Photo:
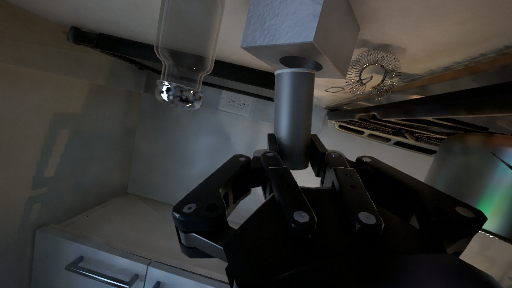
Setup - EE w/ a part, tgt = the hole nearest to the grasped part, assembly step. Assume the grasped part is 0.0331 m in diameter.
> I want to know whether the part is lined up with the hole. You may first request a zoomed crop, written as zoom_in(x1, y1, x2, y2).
zoom_in(200, 20, 360, 180)
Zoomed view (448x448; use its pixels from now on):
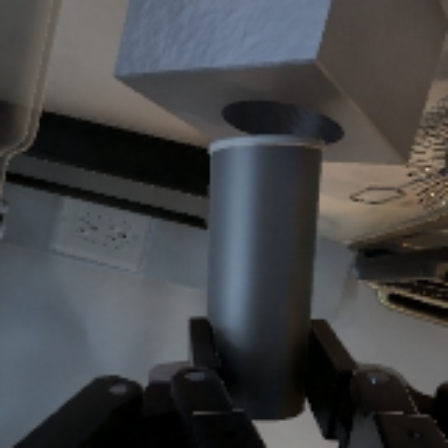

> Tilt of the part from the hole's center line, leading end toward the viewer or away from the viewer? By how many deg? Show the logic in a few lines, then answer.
If it were straight, the part would be seen about 75° from end-on
It's seen about 81° from end-on
Its back end leans 81 - 75 = 6° away from the viewer, so its leading end points toward the viewer
Answer: 6° toward

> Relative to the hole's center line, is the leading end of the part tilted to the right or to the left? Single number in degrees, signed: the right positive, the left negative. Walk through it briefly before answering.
Leading end at (265, 144)
50 mm back along its center line: (257, 314)
If it were straight, that would be at (222, 310)
The difference has a component of 34.9 px to the right
At about 3.26 px/mm, that's 34.9 / 3.26 = 10.7 mm
Its back end leans asin(10.7 / 50) = 12° that way, so its leading end points to the left
Answer: -12
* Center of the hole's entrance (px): (281, 125)
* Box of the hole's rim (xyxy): [221, 100, 343, 146]
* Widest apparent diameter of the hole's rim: 124 px
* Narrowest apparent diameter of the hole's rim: 40 px
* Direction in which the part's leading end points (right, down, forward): [0.01, -0.98, -0.21]
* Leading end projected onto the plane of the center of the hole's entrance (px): (271, 122)
